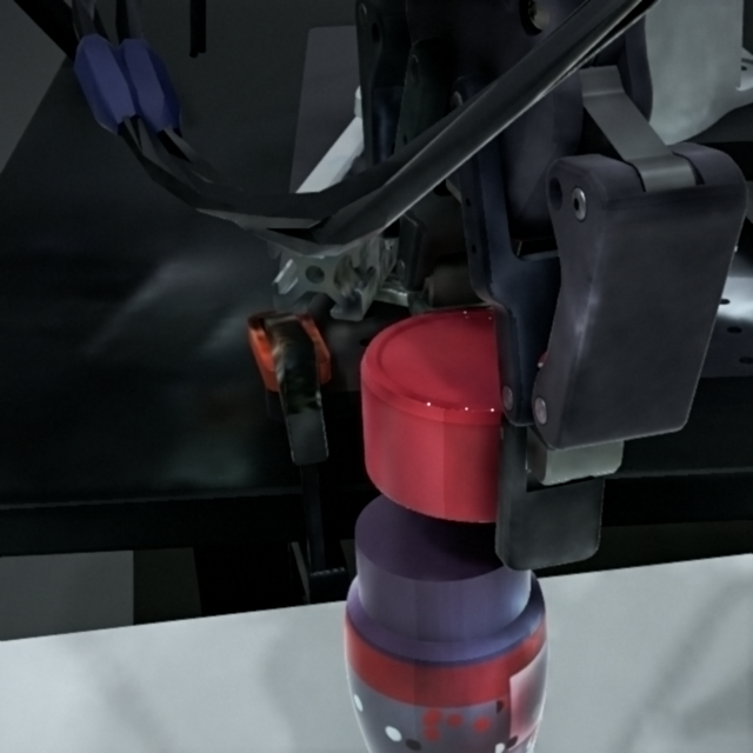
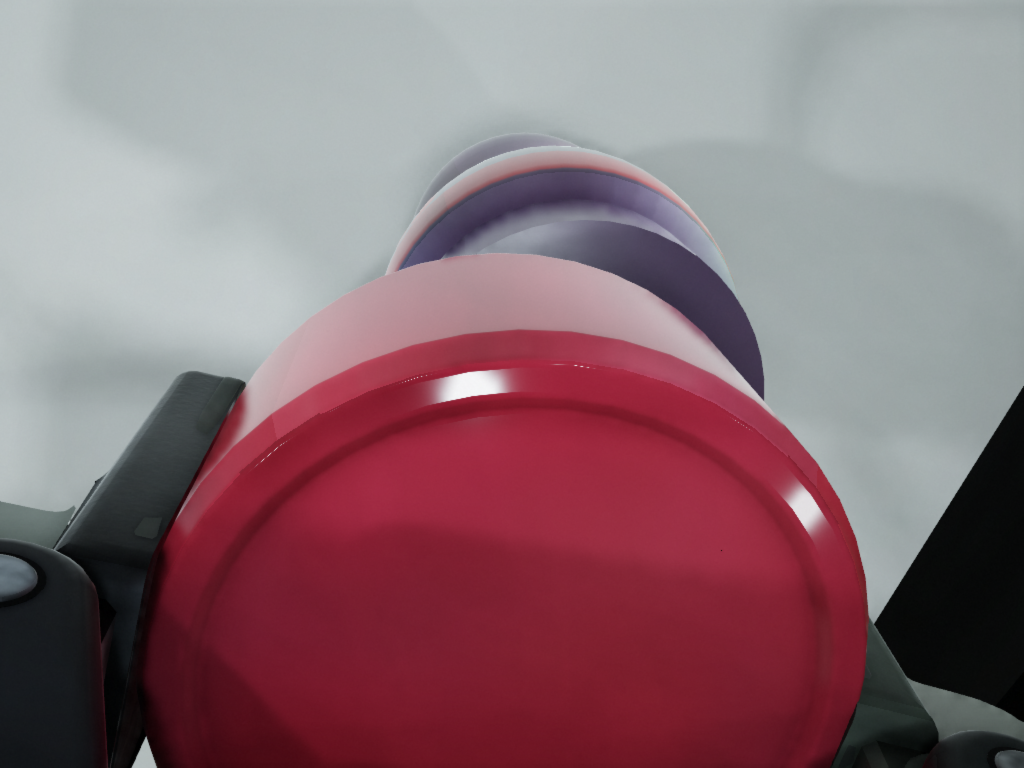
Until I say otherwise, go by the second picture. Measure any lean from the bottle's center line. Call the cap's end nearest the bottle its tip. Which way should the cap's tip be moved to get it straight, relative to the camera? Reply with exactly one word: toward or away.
away

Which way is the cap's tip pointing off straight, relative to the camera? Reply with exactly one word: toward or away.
toward

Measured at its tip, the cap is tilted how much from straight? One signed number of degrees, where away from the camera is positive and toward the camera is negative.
-3°

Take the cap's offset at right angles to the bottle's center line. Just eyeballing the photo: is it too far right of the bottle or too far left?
It's too far left.

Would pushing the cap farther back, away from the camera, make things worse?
Yes

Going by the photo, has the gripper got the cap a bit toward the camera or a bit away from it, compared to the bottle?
A bit away from the camera, 2 mm.
